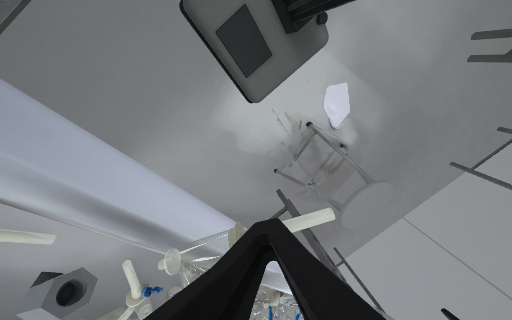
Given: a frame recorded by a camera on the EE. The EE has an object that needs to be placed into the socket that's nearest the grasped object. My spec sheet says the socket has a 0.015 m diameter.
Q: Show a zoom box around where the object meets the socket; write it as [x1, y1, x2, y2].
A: [0, 20, 300, 320]
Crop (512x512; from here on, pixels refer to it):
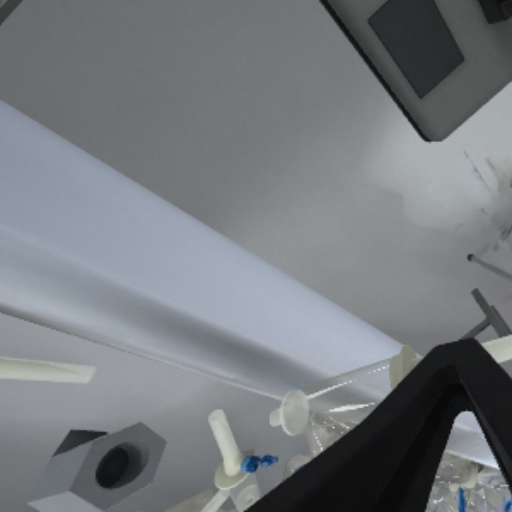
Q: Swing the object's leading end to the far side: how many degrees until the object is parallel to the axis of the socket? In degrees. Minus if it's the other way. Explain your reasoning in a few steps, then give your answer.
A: If it were straight, the object would be seen about 37° from end-on
It's seen about 52° from end-on
Its back end leans 52 - 37 = 15° to the far side, so its leading end points to the near side
Answer: +15
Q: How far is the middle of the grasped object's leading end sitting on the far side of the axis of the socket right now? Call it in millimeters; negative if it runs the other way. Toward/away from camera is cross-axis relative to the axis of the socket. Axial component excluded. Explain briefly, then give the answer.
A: Leading end at [274, 417], socket at [124, 463]
Gap along the axis ≈ 75.4 mm
Pushed straight in, it lands at [145, 456]
Its miss has a component of 22.4 px to the far side
Scale that way ≈ 3.52 px/mm
Offset = 22.4 / 3.52 = 6.4 mm
Answer: +6.4
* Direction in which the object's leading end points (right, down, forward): [-0.94, 0.32, 0.08]
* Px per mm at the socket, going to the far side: 3.7
